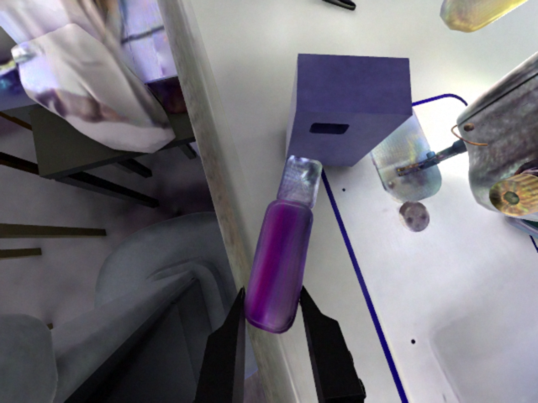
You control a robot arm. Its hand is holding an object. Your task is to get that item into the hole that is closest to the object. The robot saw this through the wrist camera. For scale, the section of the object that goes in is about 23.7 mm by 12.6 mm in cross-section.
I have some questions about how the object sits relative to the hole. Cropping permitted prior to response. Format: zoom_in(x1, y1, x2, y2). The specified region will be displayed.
zoom_in(210, 40, 430, 260)
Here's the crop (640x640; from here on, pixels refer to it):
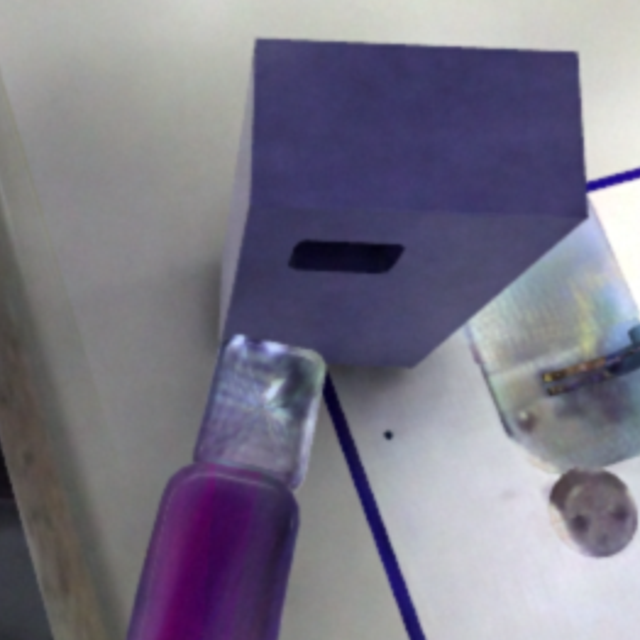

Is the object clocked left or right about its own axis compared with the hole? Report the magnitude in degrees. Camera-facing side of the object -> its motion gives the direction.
2° left

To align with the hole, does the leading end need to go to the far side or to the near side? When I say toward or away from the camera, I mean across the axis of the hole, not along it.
far side

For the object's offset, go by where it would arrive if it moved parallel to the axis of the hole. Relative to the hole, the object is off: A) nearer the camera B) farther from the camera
A

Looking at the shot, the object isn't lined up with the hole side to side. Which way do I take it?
Right

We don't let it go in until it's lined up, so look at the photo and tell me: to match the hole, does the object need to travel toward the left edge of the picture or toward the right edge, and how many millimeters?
Toward the right edge, 15.7 mm

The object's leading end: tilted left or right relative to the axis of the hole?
right

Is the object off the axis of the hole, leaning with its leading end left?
no

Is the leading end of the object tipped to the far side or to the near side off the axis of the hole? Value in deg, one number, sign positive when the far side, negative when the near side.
8

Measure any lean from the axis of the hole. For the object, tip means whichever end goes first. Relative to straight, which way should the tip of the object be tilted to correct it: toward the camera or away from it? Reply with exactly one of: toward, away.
toward
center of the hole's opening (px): [344, 257]
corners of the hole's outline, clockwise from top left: [297, 239], [408, 244], [387, 274], [286, 269]
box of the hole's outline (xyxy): [286, 239, 408, 274]
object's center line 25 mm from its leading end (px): [250, 454]
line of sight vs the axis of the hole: 62°
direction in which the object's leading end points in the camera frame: [0.23, -0.94, 0.26]
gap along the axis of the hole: 26.0 mm
